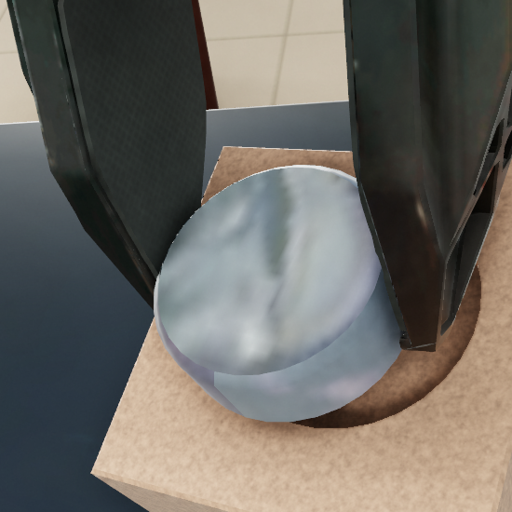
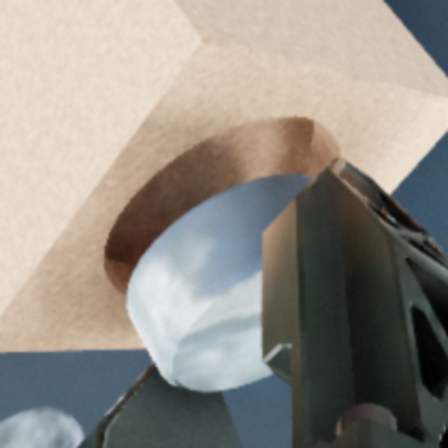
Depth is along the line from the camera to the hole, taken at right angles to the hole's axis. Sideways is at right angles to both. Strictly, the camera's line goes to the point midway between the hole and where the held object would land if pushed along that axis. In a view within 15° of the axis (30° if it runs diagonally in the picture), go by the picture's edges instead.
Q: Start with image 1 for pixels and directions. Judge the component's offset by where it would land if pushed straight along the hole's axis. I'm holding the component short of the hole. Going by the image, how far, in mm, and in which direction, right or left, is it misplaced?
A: 6.4 mm, left
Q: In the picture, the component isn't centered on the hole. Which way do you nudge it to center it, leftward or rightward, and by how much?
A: Rightward, 6.4 mm
